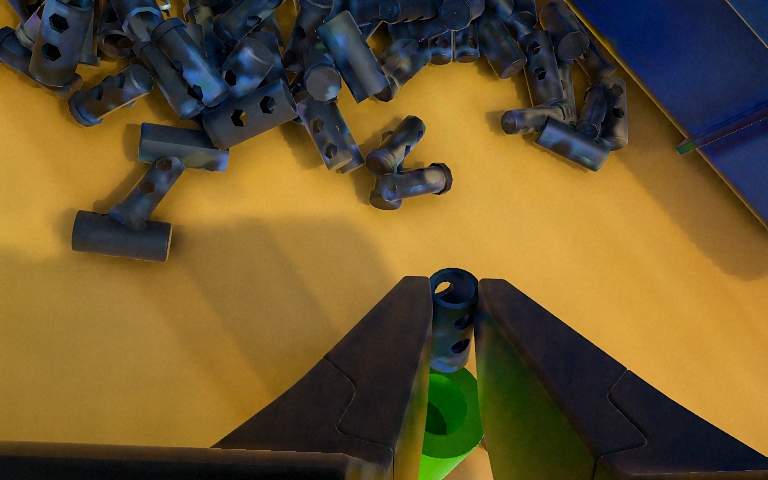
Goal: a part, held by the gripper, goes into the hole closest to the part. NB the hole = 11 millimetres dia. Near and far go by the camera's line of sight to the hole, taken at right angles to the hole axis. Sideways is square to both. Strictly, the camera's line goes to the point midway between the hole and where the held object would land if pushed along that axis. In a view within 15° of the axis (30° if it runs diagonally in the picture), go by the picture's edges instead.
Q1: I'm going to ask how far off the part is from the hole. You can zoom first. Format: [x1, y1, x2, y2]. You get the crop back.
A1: [360, 260, 580, 480]
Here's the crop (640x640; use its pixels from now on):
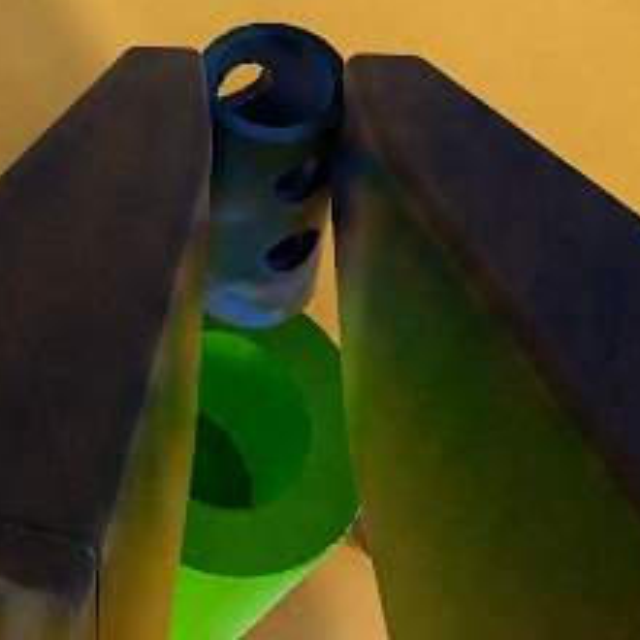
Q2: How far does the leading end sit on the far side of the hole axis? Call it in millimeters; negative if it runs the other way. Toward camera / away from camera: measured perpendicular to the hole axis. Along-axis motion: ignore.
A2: 7.7
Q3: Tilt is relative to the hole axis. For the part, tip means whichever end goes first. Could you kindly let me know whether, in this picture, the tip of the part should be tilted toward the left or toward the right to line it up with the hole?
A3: The tip should be tilted toward the left.
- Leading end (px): (249, 271)
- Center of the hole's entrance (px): (222, 418)
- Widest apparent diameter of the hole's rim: 192 px
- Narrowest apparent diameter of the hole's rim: 162 px
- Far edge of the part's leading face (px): (285, 224)
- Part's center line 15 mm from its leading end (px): (269, 115)
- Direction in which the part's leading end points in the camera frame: [-0.01, 0.70, 0.72]
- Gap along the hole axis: 2.5 mm
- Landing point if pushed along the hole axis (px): (236, 289)
